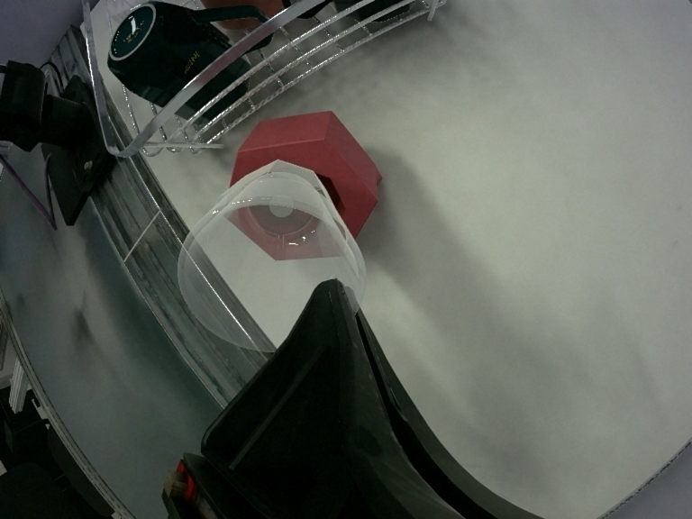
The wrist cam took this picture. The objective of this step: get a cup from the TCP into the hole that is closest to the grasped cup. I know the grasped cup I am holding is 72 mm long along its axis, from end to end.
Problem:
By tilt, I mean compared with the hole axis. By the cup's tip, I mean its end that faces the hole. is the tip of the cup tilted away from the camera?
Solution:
yes
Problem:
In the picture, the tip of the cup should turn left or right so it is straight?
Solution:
right
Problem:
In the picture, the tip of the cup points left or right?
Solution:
left
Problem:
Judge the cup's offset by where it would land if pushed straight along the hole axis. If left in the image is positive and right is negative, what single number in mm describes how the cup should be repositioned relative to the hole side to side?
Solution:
-8.0 mm
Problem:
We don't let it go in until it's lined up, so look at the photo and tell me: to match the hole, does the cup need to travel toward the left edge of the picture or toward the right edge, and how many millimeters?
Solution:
Toward the right edge, 8.0 mm
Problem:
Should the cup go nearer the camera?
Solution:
No
